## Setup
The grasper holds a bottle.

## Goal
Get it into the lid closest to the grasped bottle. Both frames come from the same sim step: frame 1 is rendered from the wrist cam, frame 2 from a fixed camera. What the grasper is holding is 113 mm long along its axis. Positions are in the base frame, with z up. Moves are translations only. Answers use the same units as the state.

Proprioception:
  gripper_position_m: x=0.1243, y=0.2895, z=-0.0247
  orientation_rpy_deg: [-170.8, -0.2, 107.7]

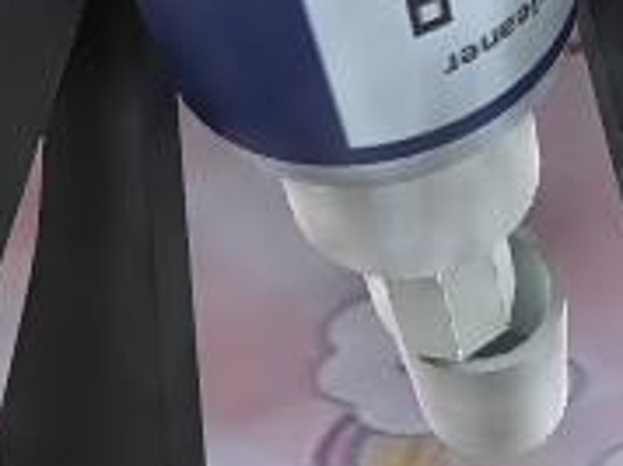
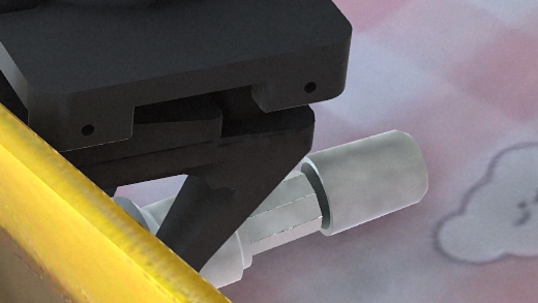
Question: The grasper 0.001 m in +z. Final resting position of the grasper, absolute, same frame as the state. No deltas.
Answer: x=0.1243, y=0.2895, z=-0.0237

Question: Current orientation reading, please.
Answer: [-170.8, -0.2, 107.7]
